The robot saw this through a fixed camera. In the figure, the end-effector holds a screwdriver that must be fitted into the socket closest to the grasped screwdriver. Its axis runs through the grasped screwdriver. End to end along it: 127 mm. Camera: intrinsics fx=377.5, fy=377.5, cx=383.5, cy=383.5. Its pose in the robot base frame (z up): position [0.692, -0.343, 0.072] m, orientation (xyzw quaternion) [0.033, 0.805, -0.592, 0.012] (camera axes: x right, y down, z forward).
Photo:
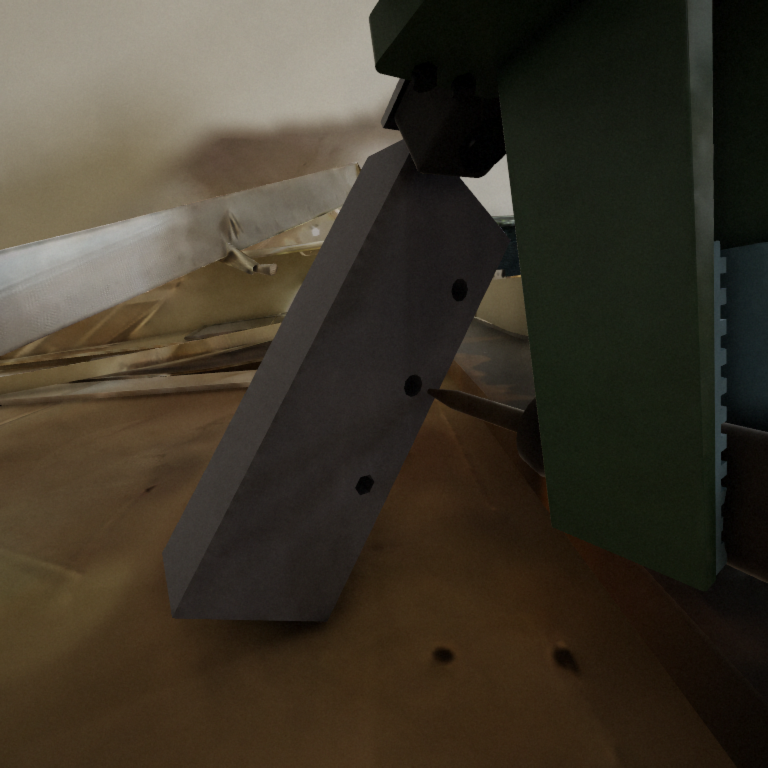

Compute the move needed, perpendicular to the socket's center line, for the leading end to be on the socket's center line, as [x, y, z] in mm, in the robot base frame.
[4.8, 3.0, 2.9]
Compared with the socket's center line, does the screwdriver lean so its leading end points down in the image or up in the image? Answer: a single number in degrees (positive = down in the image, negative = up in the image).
0
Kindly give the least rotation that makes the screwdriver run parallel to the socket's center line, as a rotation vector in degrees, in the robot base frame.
[0, 0, 0]
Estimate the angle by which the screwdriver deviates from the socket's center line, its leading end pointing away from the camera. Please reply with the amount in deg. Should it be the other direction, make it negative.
1
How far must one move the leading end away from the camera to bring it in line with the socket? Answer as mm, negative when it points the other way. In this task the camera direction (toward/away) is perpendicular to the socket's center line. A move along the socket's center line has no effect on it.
-6.4
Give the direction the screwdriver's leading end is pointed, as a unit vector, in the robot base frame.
[0.52, -0.85, -0.01]
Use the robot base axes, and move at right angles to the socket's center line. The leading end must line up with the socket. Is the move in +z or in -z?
+z
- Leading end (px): (429, 391)
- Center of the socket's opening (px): (413, 385)
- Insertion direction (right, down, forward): [-0.56, -0.22, 0.80]
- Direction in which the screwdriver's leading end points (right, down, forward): [-0.55, -0.21, 0.81]
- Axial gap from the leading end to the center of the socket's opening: 1.2 mm
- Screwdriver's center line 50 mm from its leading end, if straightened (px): (579, 444)
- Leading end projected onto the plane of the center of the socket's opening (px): (427, 390)
